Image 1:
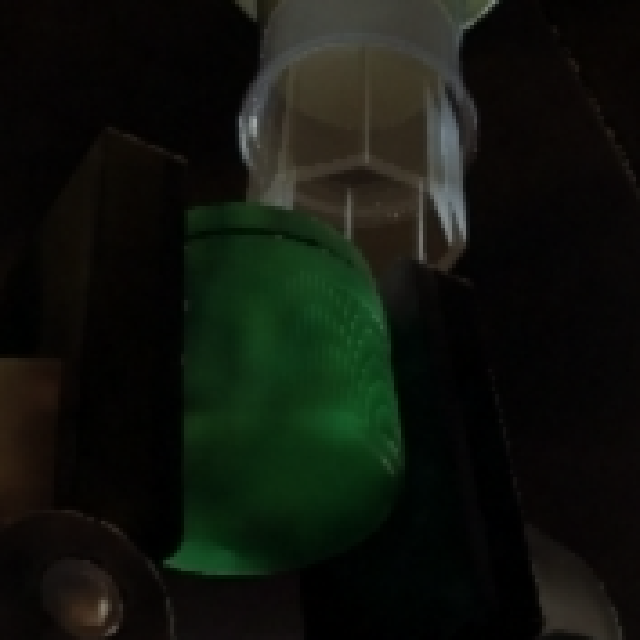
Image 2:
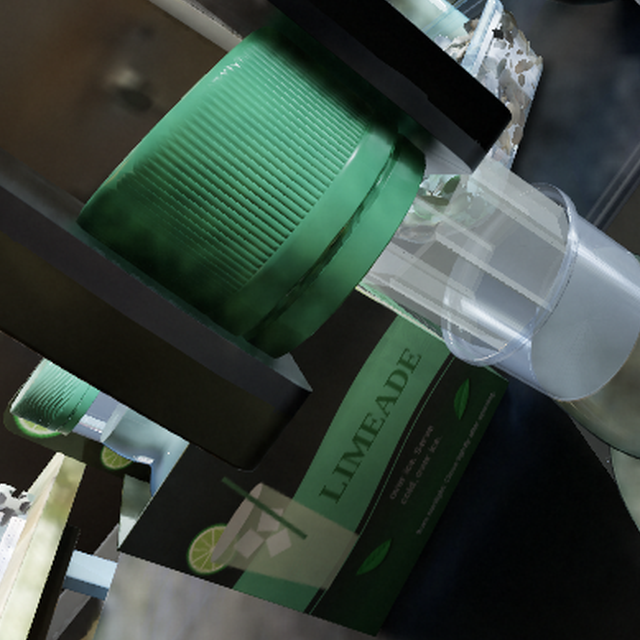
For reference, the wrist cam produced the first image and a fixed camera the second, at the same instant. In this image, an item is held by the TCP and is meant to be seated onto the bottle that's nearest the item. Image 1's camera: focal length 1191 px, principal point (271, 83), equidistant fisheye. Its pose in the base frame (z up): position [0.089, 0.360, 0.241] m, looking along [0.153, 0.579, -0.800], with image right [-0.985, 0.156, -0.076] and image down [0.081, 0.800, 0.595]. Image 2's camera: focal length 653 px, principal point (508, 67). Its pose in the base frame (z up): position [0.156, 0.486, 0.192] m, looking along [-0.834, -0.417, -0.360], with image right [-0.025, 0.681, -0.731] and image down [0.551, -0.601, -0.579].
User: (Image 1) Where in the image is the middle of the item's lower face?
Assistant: (235, 305)

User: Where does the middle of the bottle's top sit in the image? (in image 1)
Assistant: (354, 239)

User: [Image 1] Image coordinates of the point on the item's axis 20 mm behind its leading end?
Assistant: (244, 490)

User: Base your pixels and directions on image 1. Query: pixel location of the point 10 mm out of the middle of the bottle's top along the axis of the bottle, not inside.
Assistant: (351, 320)

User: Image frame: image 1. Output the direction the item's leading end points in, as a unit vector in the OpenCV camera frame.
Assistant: [-0.06, -0.59, 0.81]

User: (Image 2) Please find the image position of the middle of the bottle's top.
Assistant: (414, 208)

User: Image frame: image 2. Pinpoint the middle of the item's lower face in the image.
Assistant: (345, 246)

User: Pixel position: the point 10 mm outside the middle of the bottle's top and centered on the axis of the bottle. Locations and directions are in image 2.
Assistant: (346, 165)

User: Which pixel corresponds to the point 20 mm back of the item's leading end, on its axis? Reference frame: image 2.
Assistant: (183, 124)

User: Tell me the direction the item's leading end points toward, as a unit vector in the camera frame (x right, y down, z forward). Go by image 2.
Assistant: [0.71, 0.65, 0.25]

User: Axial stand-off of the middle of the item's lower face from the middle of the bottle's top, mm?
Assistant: 7.3 mm

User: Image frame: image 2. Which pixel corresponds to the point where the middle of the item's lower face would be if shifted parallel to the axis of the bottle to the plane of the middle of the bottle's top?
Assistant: (401, 279)

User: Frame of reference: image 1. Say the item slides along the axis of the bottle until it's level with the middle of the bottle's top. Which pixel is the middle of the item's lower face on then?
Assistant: (243, 248)

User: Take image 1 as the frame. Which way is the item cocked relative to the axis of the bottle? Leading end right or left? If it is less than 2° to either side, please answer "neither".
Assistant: left

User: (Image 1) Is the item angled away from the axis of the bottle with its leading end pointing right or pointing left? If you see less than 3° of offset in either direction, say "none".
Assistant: left

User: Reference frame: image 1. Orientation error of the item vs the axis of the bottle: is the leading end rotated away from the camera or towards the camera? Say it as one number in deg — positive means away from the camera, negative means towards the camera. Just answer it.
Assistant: 1

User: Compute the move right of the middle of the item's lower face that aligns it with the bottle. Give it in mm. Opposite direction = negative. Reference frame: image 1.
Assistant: 10.2

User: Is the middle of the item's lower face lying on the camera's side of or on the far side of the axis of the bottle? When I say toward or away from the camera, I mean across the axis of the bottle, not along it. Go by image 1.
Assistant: far side

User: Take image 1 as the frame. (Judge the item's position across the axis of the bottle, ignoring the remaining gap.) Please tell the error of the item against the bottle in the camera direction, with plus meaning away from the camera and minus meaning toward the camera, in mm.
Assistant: +2.3 mm

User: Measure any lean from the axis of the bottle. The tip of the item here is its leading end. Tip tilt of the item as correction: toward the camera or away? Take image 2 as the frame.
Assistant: As correction, the tip should be tilted 5° away from the camera.
